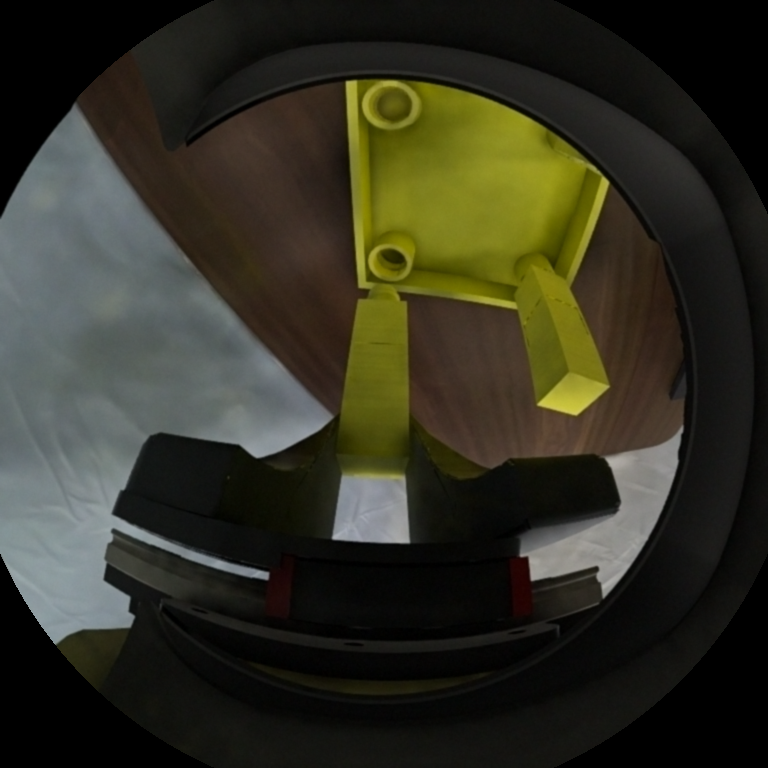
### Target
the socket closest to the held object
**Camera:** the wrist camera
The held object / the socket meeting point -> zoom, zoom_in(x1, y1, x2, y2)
zoom_in(290, 240, 480, 430)
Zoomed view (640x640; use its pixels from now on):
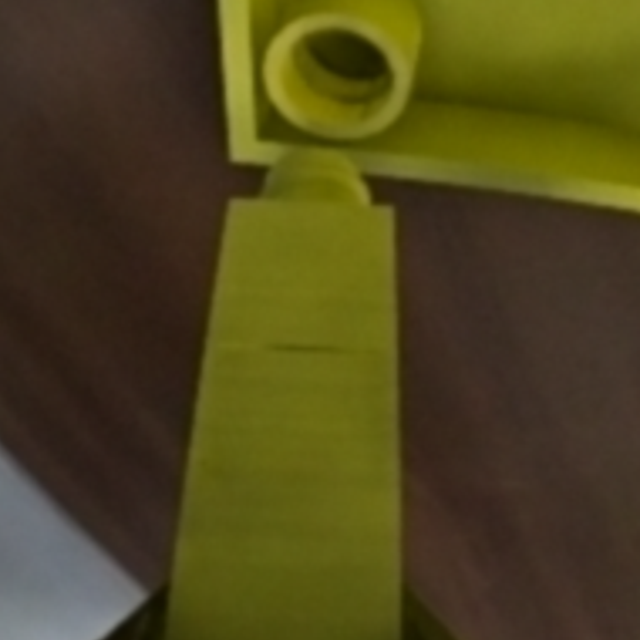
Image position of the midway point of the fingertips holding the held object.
(289, 571)
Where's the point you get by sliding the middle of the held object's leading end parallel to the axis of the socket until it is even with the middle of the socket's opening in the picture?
(329, 135)
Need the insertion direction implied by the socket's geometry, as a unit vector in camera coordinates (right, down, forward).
[0.18, -0.79, 0.59]
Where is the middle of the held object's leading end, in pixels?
(313, 185)
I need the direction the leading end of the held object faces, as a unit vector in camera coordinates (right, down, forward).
[0.04, -0.81, 0.58]
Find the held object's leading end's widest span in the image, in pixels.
98 px
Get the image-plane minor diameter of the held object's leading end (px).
77 px
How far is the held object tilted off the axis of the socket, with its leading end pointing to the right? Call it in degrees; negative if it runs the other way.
-8
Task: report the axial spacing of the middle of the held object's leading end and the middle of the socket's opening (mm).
19.8 mm
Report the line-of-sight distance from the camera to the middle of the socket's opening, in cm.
21.6 cm
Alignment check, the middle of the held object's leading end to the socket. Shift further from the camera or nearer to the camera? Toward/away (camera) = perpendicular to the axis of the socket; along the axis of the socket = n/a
nearer
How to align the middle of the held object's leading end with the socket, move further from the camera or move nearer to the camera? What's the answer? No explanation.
nearer
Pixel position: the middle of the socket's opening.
(336, 78)
